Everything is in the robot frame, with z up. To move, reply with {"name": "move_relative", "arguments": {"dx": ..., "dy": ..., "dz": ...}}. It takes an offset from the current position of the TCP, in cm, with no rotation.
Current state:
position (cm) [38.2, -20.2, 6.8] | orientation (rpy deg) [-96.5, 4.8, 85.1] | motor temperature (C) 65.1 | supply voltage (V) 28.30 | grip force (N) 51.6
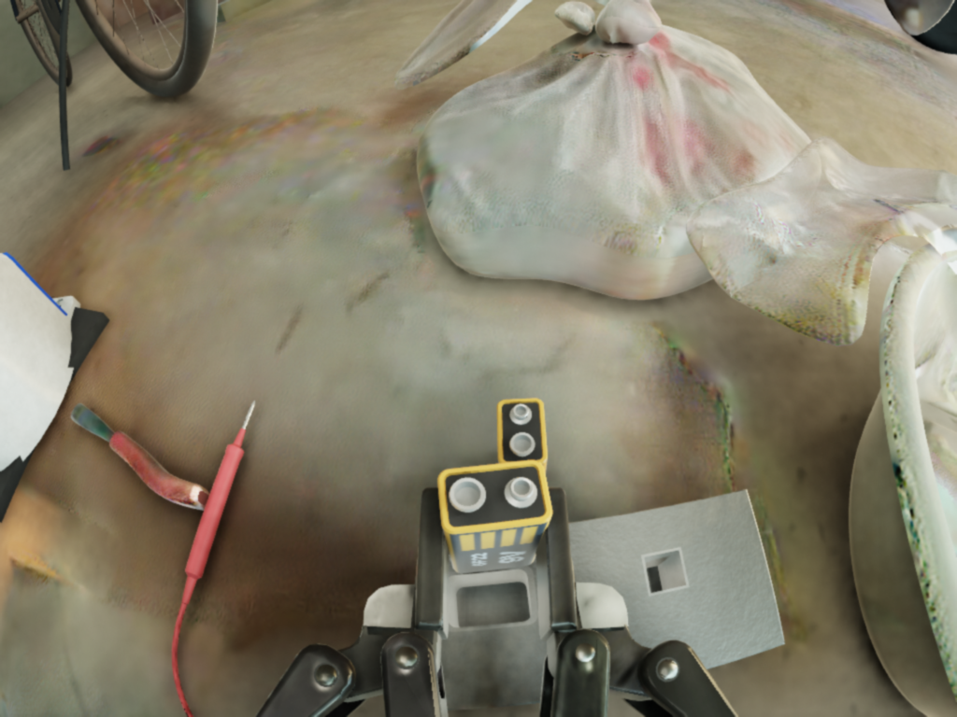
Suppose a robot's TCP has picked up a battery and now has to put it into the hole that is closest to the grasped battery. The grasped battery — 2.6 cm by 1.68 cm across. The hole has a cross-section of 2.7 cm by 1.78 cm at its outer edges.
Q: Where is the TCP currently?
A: [38.2, -20.2, 6.8]
